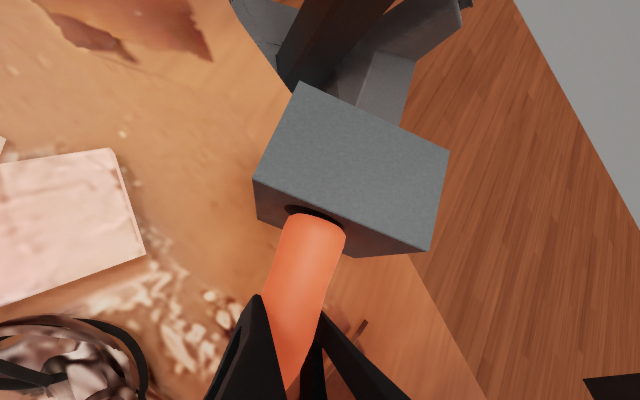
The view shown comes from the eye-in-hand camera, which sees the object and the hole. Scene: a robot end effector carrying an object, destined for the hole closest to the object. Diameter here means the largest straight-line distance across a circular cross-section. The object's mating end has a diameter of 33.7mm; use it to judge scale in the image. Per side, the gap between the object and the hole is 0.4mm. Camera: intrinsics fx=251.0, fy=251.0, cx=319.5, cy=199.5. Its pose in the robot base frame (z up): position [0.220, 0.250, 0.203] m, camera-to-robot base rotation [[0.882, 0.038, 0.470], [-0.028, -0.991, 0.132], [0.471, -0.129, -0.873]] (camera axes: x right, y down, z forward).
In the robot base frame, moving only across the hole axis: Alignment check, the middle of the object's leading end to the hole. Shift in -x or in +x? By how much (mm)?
3 mm -x

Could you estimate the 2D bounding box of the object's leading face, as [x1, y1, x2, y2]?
[290, 212, 345, 234]

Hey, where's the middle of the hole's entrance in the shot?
(313, 218)

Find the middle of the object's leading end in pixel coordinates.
(318, 223)

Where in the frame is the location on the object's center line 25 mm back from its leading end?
(302, 268)

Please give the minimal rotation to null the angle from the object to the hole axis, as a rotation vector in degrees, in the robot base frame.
[0, 0, -1]

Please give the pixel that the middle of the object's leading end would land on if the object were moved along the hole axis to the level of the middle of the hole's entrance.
(318, 221)

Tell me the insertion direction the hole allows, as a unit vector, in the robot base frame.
[0.41, 0.91, 0.00]

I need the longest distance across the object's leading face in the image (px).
57

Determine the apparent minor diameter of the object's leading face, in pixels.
13

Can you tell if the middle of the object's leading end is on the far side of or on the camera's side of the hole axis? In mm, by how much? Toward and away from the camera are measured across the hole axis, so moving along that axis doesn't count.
Hard to tell from this view: somewhere between 0 mm and 10 mm to the far side. A closer look or another angle would help.

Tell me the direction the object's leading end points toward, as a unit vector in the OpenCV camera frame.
[0.32, -0.90, 0.31]

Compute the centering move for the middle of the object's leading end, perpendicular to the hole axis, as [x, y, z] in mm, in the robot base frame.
[-3.1, 1.4, 0.2]

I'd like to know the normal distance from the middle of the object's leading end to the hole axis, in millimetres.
3
